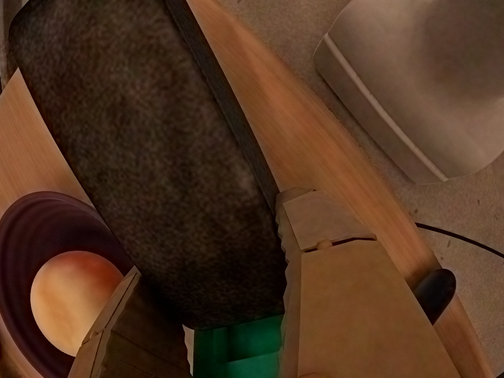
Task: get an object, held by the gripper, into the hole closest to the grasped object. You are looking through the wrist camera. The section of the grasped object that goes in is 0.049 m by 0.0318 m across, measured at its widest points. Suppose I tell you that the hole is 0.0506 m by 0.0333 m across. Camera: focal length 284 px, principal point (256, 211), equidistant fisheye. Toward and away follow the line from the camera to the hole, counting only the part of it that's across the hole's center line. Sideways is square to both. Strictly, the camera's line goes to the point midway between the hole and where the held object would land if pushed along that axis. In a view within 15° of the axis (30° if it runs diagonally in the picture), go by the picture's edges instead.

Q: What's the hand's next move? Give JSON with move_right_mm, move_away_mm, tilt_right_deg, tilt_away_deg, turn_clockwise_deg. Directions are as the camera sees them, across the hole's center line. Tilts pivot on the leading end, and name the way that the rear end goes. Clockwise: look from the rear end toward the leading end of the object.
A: {"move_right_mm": 0.0, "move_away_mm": -1.5, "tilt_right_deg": 2, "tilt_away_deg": -10, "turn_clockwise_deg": -6}

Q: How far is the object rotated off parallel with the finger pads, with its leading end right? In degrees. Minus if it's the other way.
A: -4.7

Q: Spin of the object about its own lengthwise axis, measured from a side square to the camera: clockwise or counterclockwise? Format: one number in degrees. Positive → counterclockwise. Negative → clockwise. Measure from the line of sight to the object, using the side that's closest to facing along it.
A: -26.4

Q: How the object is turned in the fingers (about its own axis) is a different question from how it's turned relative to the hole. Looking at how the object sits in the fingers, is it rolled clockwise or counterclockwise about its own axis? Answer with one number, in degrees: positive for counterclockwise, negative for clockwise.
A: -5.9

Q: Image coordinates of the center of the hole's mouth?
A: (265, 320)

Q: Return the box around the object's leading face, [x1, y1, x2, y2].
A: [197, 254, 304, 334]

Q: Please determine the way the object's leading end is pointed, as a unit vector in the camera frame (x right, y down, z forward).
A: [0.40, 0.81, 0.43]

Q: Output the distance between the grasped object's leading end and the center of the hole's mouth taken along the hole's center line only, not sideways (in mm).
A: 19.0

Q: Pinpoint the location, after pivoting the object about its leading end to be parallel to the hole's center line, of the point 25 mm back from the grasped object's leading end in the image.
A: (226, 252)

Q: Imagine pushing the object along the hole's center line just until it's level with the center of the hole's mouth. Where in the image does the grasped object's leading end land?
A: (264, 317)
